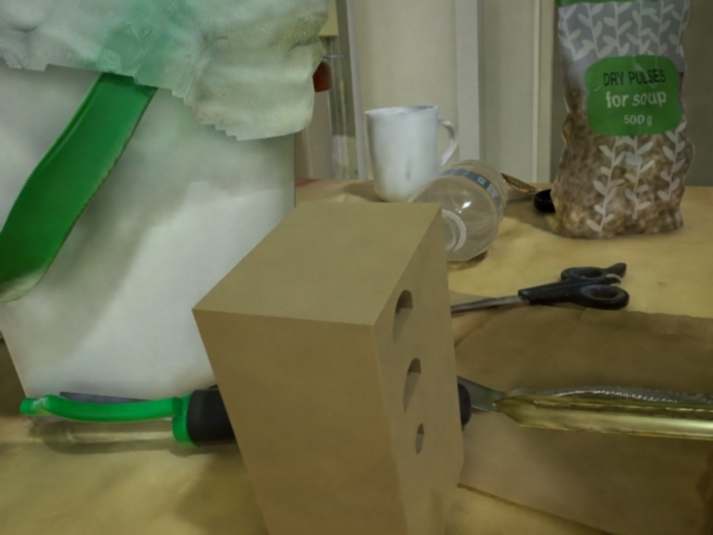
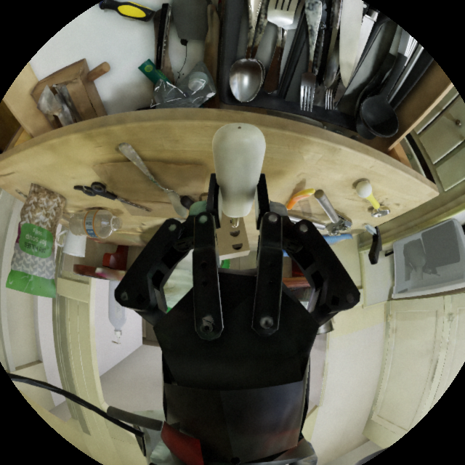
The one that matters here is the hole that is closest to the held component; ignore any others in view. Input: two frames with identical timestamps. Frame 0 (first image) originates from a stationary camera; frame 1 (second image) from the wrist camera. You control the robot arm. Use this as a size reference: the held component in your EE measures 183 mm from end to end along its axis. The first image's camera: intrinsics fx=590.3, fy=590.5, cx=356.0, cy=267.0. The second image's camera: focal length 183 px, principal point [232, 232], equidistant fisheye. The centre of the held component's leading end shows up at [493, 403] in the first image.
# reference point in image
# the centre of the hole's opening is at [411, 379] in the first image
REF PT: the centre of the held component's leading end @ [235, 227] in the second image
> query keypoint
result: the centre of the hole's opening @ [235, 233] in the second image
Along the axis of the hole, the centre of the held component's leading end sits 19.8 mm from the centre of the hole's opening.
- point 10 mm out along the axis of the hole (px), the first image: [451, 384]
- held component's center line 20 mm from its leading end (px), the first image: [584, 412]
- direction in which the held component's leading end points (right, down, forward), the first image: [-0.92, -0.01, 0.40]
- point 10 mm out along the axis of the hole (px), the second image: [235, 231]
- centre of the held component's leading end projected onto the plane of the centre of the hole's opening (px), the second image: [235, 231]
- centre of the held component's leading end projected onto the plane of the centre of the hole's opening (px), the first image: [411, 392]

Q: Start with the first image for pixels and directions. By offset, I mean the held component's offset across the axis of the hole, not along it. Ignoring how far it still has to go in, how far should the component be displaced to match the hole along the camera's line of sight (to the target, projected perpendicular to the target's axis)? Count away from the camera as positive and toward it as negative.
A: -1.5 mm

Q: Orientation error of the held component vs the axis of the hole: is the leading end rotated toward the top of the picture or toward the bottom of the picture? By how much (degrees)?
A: 2° down

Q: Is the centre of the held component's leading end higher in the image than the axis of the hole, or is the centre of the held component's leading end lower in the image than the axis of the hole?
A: lower

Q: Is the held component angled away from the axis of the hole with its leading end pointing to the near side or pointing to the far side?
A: far side

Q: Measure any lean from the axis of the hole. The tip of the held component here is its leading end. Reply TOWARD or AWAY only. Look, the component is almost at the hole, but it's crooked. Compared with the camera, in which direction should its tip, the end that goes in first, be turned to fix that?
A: TOWARD
